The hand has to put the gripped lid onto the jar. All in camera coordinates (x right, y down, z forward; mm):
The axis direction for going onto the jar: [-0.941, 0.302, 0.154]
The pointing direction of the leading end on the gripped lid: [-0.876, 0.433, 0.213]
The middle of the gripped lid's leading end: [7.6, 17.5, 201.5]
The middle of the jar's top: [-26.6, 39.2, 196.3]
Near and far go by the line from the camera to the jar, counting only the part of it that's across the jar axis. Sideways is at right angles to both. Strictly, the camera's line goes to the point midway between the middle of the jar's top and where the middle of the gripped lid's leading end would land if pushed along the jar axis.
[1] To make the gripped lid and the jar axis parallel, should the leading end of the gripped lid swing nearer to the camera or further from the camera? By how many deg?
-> Nearer, 5 deg
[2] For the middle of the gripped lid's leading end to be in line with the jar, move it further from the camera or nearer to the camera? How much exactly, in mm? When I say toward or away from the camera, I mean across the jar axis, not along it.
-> Nearer, 10 mm
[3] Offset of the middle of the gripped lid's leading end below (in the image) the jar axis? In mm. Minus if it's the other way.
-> -12
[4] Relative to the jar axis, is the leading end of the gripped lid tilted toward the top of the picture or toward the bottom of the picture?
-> Down
